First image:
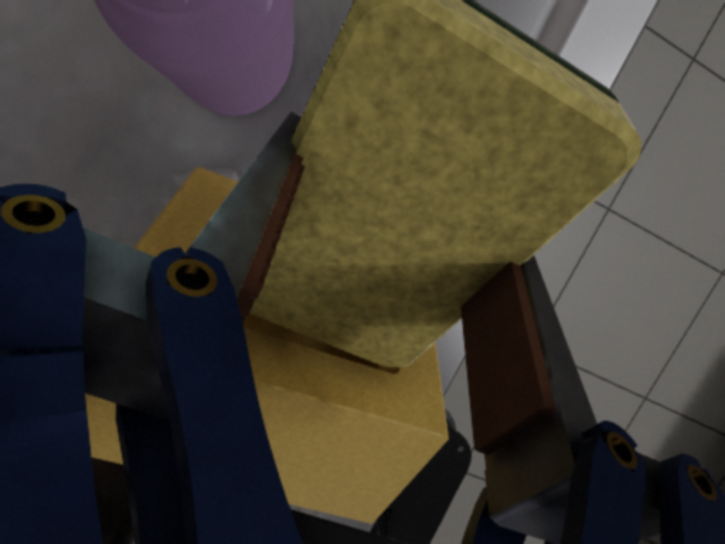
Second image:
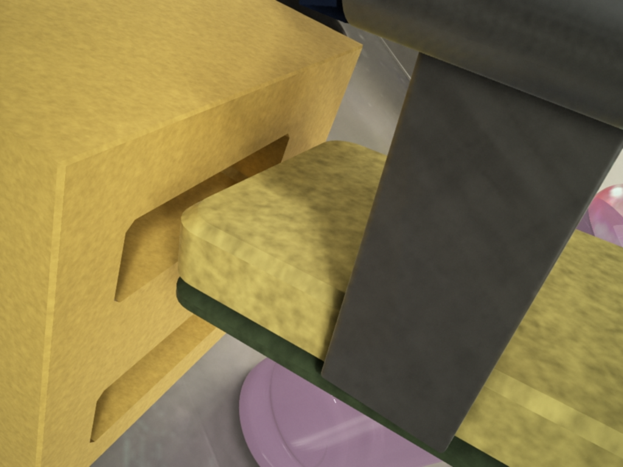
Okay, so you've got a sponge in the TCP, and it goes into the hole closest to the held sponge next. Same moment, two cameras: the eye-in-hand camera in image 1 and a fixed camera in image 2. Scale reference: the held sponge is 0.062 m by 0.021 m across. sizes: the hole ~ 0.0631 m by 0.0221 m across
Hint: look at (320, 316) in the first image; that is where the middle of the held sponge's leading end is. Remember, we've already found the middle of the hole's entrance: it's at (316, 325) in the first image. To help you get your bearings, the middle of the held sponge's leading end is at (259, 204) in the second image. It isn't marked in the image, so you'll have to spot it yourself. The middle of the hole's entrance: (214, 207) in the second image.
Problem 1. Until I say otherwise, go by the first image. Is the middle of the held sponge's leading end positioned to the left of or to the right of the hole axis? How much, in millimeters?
0.1 mm left
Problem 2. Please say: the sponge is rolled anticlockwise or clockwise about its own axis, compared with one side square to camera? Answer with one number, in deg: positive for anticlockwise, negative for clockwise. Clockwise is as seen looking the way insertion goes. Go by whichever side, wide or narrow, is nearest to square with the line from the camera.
18
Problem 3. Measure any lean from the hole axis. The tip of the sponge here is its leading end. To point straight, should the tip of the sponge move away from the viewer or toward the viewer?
toward
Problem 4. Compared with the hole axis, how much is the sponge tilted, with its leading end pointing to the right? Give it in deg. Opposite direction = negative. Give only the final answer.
-7
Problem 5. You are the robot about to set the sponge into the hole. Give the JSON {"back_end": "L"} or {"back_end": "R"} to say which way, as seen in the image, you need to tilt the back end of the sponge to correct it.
{"back_end": "L"}
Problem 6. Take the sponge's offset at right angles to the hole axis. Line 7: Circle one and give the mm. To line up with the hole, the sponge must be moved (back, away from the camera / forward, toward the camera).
Back, away from the camera, 6.5 mm
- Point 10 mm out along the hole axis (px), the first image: (326, 305)
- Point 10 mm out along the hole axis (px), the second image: (249, 228)
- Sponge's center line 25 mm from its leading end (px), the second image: (354, 249)
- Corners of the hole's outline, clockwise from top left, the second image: (127, 224), (291, 131), (269, 196), (112, 307)
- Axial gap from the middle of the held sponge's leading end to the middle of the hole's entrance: 10.0 mm
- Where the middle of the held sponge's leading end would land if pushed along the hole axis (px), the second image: (224, 183)
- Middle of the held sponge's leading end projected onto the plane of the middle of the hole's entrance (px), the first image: (310, 337)
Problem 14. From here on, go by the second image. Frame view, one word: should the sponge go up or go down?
down
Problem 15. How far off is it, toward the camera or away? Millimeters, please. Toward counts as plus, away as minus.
+2.7 mm
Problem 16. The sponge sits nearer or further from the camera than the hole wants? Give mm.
Nearer, 2.7 mm.
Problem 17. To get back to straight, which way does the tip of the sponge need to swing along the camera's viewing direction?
Toward the camera
